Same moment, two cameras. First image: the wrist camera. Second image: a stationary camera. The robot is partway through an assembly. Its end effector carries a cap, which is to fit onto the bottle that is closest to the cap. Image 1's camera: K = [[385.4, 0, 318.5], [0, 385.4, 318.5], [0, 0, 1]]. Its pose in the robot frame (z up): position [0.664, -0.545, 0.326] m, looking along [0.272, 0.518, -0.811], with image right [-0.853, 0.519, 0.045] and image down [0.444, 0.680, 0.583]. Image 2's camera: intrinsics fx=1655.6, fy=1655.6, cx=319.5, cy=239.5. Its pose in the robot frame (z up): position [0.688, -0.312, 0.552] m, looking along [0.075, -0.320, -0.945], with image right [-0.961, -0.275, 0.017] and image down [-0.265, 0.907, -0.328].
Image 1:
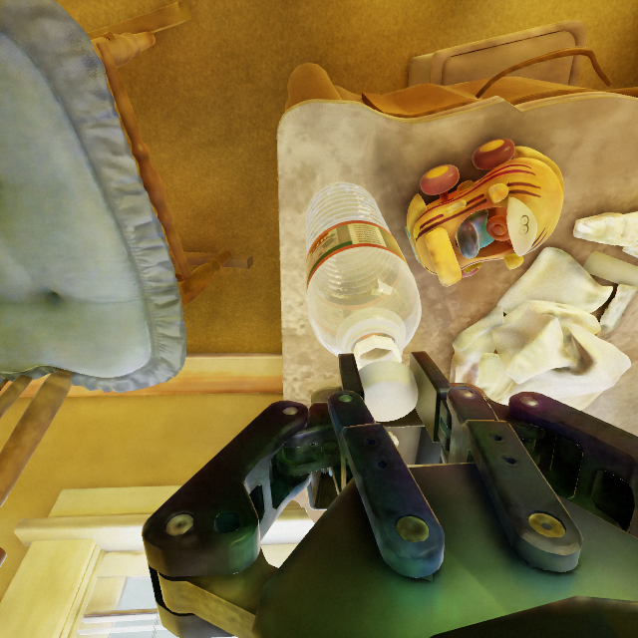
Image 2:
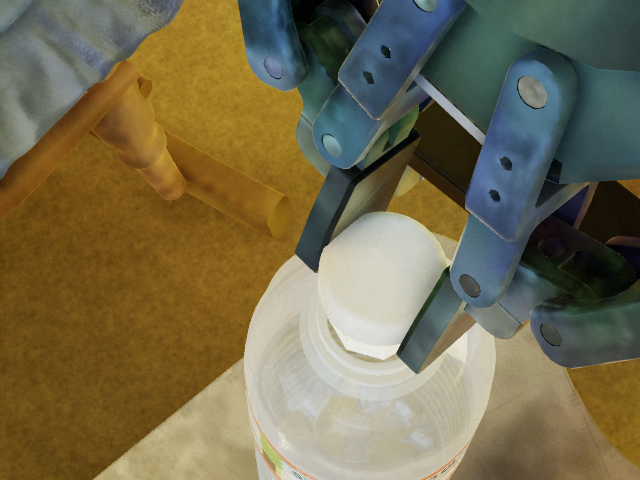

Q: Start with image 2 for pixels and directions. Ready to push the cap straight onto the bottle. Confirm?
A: Yes. It's lined up and straight, so slide it straight on.
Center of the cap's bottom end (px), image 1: [382, 383]
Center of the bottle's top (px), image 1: [377, 363]
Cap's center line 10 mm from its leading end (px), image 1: [386, 400]
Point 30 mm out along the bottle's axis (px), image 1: [389, 413]
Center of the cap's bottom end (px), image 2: [382, 284]
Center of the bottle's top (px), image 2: [378, 302]
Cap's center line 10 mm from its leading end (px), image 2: [383, 270]
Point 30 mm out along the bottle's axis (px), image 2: [386, 260]
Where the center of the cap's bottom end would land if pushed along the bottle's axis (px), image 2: [379, 302]
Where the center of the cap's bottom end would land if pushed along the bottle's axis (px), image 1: [377, 363]
